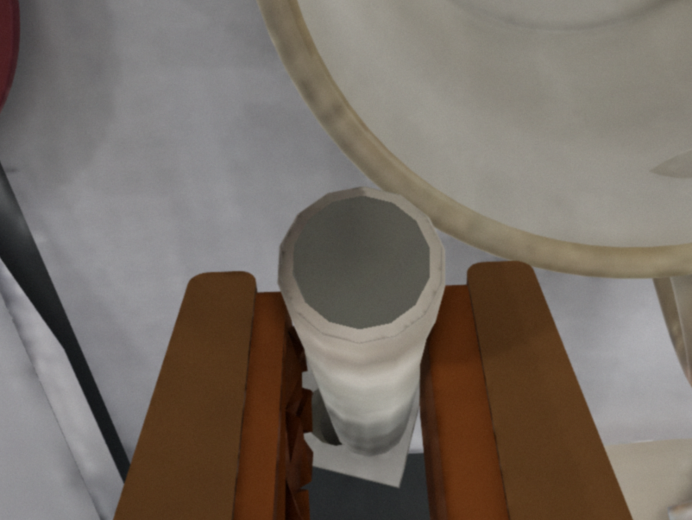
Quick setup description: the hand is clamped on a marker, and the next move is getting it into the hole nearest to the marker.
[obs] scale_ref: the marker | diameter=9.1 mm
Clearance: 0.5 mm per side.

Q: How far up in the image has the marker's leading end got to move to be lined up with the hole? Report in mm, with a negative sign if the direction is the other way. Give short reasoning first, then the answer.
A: Leading end at (370, 420), hole at (337, 413)
Gap along the axis ≈ 30.0 mm
Pushed straight in, it lands at (371, 429)
Its miss has a component of 16.5 px down in the image
Scale that way ≈ 6.46 px/mm
Offset = 16.5 / 6.46 = 2.6 mm
=> 2.6

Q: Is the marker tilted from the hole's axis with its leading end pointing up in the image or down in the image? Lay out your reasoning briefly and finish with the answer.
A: Leading end at (370, 420)
50 mm back along its center line: (365, 327)
If it were straight, that would be at (366, 383)
The difference has a component of 56.4 px up in the image
At about 14.62 px/mm, that's 56.4 / 14.62 = 3.9 mm
Its tail end leans asin(3.9 / 50) = 4° that way, so its leading end points down in the image
=> down

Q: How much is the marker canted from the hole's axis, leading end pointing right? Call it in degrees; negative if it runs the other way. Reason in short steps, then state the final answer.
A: Leading end at (370, 420)
50 mm back along its center line: (365, 327)
If it were straight, that would be at (366, 383)
The difference has a component of 1.6 px left
At about 14.71 px/mm, that's 1.6 / 14.71 = 0.1 mm
Its tail end leans asin(0.1 / 50) = 0° that way
=> 0

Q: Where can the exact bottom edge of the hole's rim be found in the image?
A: (336, 445)

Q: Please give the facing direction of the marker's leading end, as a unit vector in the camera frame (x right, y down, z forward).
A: [-0.02, 0.23, 0.97]
